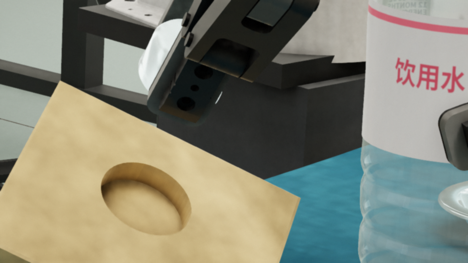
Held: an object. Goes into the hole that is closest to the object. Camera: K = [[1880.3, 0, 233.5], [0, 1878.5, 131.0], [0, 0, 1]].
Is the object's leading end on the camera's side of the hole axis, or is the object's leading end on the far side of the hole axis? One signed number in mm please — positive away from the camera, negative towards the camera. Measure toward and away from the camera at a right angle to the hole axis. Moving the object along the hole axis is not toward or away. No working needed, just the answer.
-3.5
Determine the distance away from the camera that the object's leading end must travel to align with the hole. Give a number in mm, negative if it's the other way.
3.5
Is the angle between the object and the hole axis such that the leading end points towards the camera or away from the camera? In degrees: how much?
0.4 degrees away
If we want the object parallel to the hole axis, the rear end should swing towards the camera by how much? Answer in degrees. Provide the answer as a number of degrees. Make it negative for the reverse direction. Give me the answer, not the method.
-0.4
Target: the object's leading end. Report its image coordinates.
x=178, y=80
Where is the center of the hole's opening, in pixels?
x=146, y=198
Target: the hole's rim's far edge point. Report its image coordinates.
x=161, y=169
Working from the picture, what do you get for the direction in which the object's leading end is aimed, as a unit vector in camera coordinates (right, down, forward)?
[-0.38, 0.68, 0.63]
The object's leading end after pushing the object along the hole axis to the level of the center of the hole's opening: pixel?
x=121, y=191
